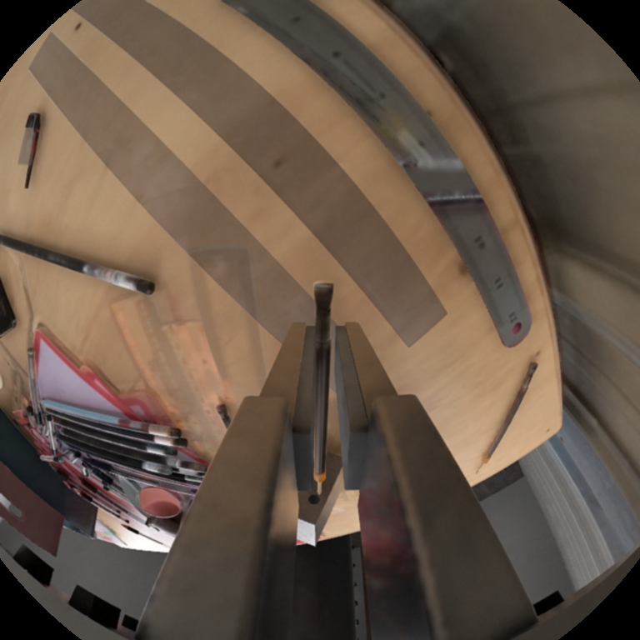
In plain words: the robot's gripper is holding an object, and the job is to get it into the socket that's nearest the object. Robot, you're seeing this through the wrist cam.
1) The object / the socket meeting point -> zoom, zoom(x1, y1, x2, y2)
zoom(270, 420, 370, 520)
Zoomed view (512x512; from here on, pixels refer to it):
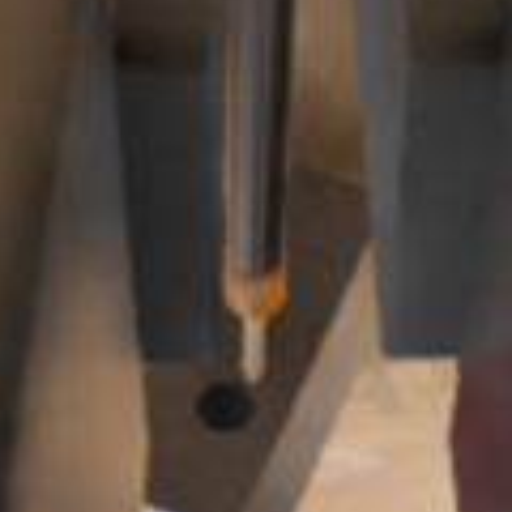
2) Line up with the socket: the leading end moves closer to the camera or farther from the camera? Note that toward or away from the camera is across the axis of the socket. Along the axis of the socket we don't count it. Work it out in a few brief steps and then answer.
Leading end at (252, 379), socket at (225, 406)
Gap along the axis ≈ 1.7 mm
Pushed straight in, it lands at (252, 385)
Its miss has a component of 21.7 px farther from the camera
Scale that way ≈ 7.27 px/mm
Offset = 21.7 / 7.27 = 3.0 mm
Answer: closer
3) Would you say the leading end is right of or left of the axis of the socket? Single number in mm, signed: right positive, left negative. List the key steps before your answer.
Leading end at (252, 379), socket at (225, 406)
Gap along the axis ≈ 1.7 mm
Pushed straight in, it lands at (252, 385)
Its miss has a component of 26.6 px right
Scale that way ≈ 8.65 px/mm
Offset = 26.6 / 8.65 = 3.1 mm
Answer: 3.1
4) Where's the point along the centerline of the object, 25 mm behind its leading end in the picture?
(255, 276)
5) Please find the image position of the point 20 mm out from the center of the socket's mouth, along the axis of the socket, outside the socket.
(225, 330)
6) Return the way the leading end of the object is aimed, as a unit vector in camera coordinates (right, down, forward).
[-0.01, 0.89, 0.46]
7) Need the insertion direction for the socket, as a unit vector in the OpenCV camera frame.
[-0.01, 0.89, 0.46]
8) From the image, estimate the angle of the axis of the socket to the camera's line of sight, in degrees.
25
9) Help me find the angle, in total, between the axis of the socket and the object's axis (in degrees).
0
